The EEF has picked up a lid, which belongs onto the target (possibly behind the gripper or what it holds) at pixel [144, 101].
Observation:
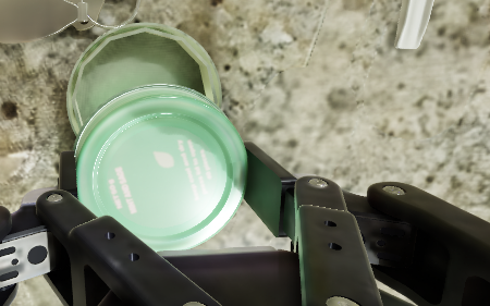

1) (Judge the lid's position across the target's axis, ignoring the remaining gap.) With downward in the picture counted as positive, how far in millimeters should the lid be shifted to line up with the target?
-27 mm

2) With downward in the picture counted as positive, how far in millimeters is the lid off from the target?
+27 mm

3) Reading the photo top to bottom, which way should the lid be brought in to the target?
Toward the top

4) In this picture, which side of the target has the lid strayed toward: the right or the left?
It has strayed toward the right.

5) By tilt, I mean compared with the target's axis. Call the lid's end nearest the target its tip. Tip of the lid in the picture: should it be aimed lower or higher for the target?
lower

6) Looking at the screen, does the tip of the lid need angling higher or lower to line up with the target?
Lower
